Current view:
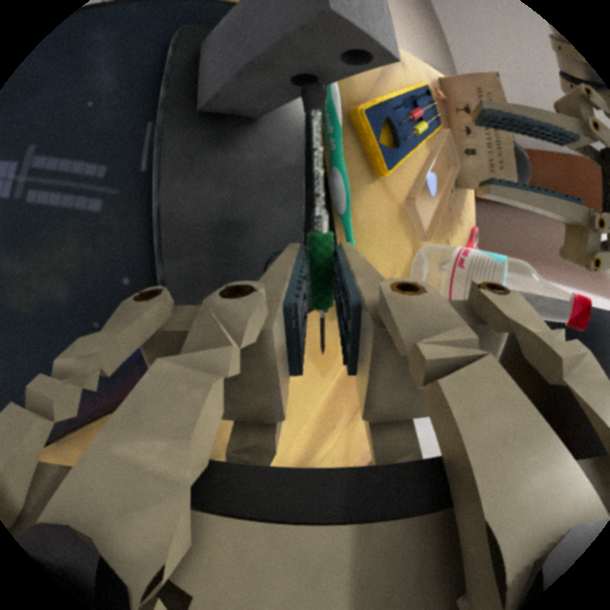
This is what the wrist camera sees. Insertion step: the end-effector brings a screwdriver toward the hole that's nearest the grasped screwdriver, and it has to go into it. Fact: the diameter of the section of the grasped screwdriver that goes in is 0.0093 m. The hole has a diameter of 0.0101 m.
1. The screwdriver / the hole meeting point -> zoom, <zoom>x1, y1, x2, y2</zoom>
<zoom>240, 40, 400, 200</zoom>
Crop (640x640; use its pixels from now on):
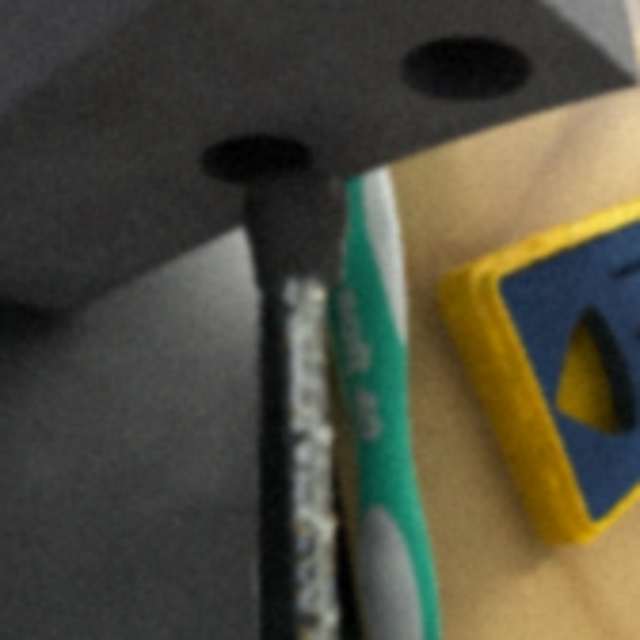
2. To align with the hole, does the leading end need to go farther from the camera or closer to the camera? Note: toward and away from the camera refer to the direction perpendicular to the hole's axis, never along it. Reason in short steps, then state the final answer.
Leading end at (293, 184), hole at (256, 160)
Gap along the axis ≈ 4.6 mm
Pushed straight in, it lands at (291, 143)
Its miss has a component of 15.8 px closer to the camera
Scale that way ≈ 5.04 px/mm
Offset = 15.8 / 5.04 = 3.1 mm
=> Farther
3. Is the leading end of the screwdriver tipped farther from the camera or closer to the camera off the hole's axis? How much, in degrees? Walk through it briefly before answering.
If it were straight, the screwdriver would be seen about 62° from end-on
It's seen about 69° from end-on
Its tail end leans 69 - 62 = 7° farther from the camera, so its leading end points closer to the camera
=> Closer, 7 degrees
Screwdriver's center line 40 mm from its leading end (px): (314, 611)
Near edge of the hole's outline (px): (253, 134)
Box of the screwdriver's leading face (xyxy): [239, 165, 347, 201]
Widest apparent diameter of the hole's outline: 114 px
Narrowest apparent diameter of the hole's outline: 50 px
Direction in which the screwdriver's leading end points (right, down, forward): [-0.05, -0.89, -0.46]
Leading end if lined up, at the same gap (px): (258, 200)
